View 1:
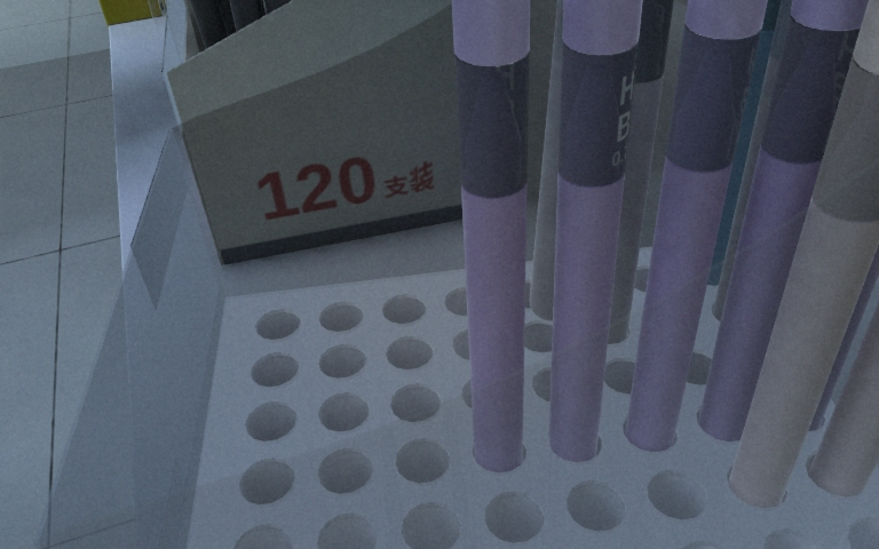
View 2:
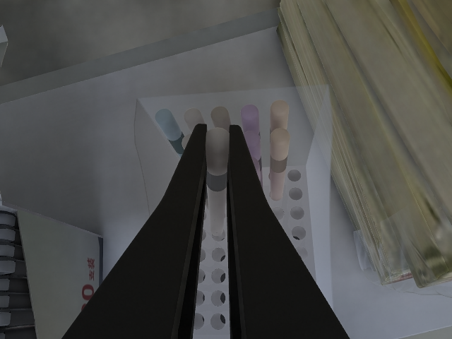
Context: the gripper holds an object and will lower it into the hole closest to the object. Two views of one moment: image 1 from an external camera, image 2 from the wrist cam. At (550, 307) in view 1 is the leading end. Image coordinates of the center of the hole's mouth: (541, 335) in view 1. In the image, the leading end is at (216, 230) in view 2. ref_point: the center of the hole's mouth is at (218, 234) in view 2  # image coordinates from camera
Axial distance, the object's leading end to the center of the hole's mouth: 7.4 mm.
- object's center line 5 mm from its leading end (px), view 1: (552, 291)
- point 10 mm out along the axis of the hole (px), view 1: (543, 299)
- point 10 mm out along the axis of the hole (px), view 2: (216, 231)
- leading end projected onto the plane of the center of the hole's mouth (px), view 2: (218, 232)
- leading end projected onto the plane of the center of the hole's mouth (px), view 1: (549, 334)
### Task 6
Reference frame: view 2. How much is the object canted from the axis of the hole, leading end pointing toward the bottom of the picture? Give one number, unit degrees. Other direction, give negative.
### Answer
1
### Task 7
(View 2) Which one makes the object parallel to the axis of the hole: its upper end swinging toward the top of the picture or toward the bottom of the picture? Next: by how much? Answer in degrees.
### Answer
down, 1 degree
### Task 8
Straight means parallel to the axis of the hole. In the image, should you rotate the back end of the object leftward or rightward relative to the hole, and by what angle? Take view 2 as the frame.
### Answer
Leftward, 9°
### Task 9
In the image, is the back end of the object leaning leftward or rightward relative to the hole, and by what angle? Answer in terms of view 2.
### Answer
Rightward, 9°
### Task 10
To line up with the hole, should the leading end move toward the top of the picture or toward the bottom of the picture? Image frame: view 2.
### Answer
down
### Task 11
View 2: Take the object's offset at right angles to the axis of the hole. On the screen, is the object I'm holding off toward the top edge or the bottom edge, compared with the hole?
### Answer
top
